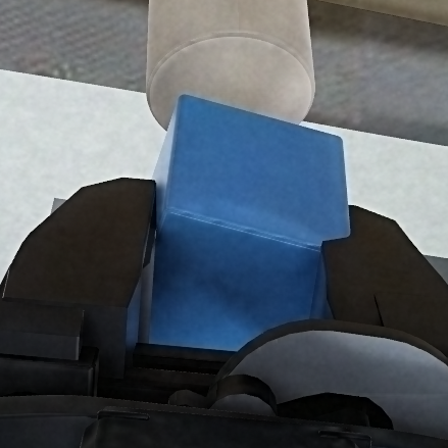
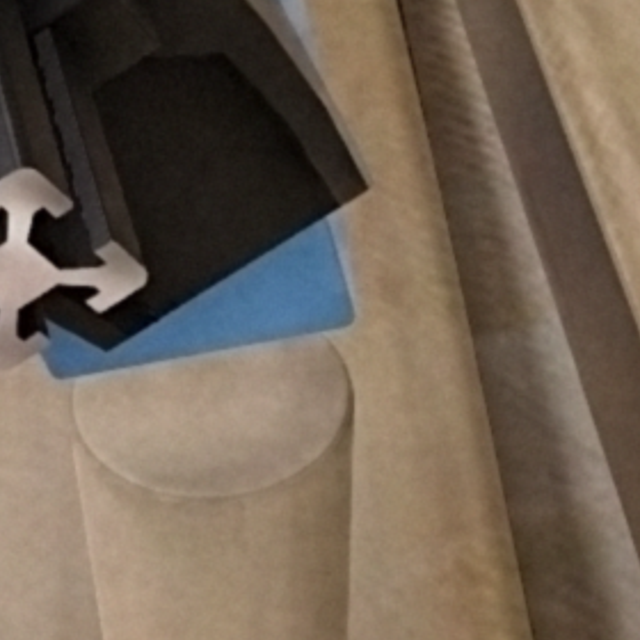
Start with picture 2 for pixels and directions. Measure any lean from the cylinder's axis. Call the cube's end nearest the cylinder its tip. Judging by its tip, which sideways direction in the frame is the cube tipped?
Right

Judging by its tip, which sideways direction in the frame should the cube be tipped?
Left

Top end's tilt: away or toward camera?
toward
